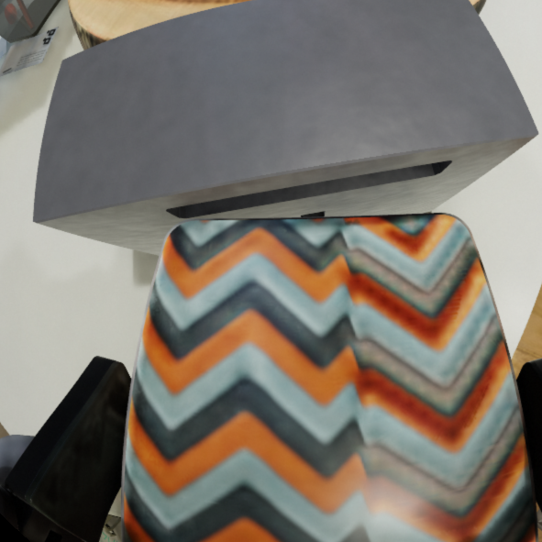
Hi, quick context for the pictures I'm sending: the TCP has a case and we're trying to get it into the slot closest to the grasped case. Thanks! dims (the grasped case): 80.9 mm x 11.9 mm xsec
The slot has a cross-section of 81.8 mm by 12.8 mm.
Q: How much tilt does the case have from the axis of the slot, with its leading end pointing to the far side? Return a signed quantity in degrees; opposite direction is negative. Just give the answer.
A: 27

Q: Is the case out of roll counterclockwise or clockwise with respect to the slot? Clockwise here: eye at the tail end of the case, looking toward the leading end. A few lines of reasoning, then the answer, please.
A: Across its leading end, its midline runs from (185, 229) to (449, 222)
Matched to the slot, that would run from (186, 232) to (450, 220)
So it's rolled about 2° clockwise
Answer: clockwise

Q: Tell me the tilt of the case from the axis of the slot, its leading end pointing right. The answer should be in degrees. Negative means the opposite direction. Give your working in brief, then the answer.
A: Leading end at (317, 228)
50 mm back along its center line: (324, 427)
If it were straight, that would be at (352, 406)
The difference has a component of 26.5 px left
At about 4.33 px/mm, that's 26.5 / 4.33 = 6.1 mm
Its tail end leans asin(6.1 / 50) = 7° that way, so its leading end points right
Answer: 7
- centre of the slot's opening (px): (311, 190)
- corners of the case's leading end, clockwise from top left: (178, 216), (455, 209), (443, 235), (191, 241)
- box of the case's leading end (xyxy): [178, 209, 455, 241]
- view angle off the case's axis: 53°
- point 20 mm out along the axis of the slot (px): (325, 262)
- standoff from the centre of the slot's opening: 10.6 mm
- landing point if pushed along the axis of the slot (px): (310, 190)
